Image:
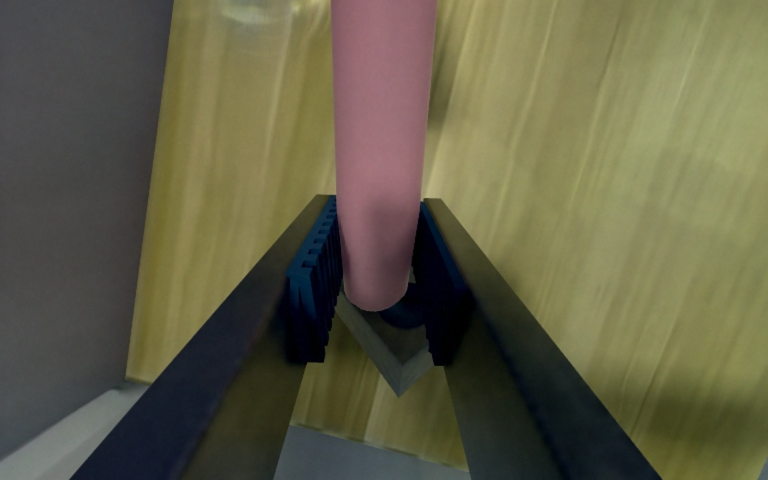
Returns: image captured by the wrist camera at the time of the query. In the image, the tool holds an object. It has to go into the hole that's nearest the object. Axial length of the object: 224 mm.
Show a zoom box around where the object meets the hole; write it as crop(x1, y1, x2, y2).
crop(220, 60, 640, 480)
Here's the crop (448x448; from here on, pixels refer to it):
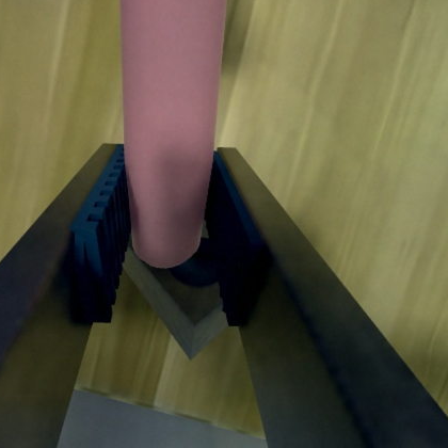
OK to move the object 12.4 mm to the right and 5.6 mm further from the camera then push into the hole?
Yes. It's already straight, so go ahead.
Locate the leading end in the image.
(166, 246)
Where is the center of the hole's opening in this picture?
(199, 259)
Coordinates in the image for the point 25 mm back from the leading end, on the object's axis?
(167, 188)
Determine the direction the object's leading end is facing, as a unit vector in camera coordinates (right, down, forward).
[-0.03, 0.81, 0.58]
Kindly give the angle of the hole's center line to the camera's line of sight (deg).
39.0
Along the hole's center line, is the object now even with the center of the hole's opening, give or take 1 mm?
No
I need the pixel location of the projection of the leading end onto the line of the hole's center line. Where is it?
(201, 237)
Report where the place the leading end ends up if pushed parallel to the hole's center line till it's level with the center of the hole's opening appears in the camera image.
(167, 268)
